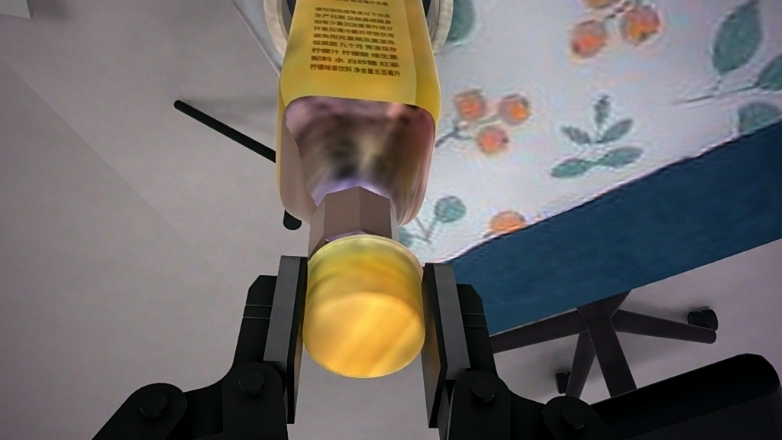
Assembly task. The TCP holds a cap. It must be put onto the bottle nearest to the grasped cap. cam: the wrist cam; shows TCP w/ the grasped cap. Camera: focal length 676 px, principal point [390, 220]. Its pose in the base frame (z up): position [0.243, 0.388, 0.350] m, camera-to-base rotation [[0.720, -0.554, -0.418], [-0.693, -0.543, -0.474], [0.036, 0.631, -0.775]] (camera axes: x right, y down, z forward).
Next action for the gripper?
Shift the cap 0.003 m left and 0.002 m to the far side. Then guide it straight on.
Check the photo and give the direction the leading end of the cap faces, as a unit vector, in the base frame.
[-0.01, -0.02, -1.00]
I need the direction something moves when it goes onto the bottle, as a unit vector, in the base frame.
[0.00, 0.00, -1.00]
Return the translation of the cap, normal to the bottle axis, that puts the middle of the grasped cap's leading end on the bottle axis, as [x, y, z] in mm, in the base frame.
[-3.2, 0.6, 0.0]
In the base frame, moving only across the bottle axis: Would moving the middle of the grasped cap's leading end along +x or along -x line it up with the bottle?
-x
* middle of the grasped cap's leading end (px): [364, 279]
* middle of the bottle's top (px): [354, 262]
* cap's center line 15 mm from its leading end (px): [364, 320]
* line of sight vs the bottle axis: 43 degrees
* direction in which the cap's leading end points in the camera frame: [-0.03, -0.62, 0.79]
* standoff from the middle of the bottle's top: 0.009 m
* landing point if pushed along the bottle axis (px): [364, 257]
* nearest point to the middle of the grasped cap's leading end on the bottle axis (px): [354, 284]
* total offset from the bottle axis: 0.003 m
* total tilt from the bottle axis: 1 degree
